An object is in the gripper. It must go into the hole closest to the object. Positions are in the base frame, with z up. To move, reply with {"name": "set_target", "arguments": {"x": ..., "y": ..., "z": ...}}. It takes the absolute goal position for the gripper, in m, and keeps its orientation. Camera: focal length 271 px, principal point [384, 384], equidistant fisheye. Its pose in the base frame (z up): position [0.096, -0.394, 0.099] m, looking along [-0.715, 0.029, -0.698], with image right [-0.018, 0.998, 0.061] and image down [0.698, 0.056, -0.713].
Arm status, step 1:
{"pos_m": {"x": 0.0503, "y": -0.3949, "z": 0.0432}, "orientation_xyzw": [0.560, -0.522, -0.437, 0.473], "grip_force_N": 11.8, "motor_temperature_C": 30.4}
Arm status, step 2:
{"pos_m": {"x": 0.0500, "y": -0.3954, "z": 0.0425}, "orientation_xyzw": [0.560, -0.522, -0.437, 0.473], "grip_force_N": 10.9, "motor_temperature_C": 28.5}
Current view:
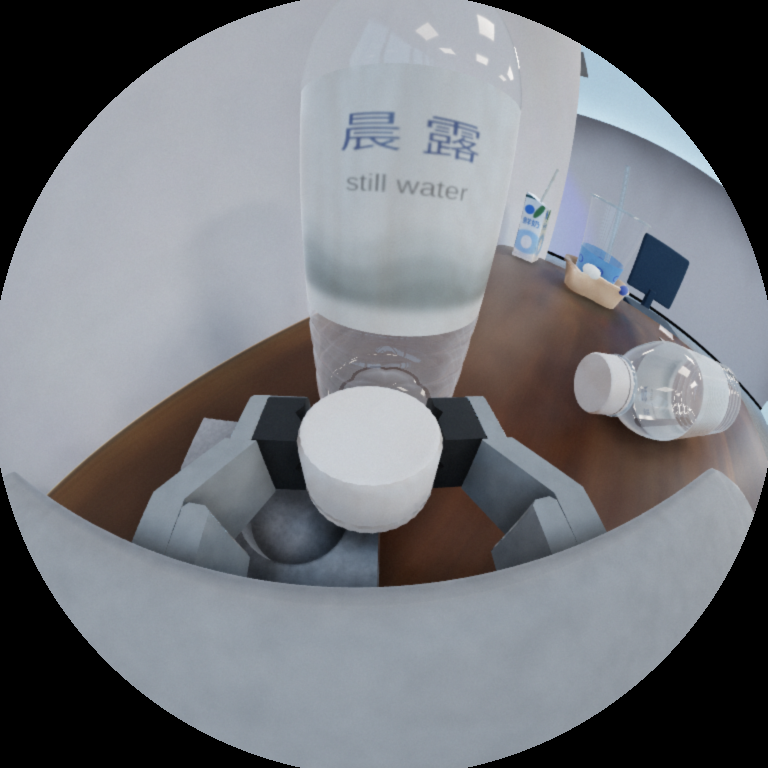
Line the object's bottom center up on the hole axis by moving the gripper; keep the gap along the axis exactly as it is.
{"name": "set_target", "arguments": {"x": 0.0569, "y": -0.4164, "z": 0.0425}}
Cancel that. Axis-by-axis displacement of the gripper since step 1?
{"x": -0.0003, "y": -0.0005, "z": -0.0007}
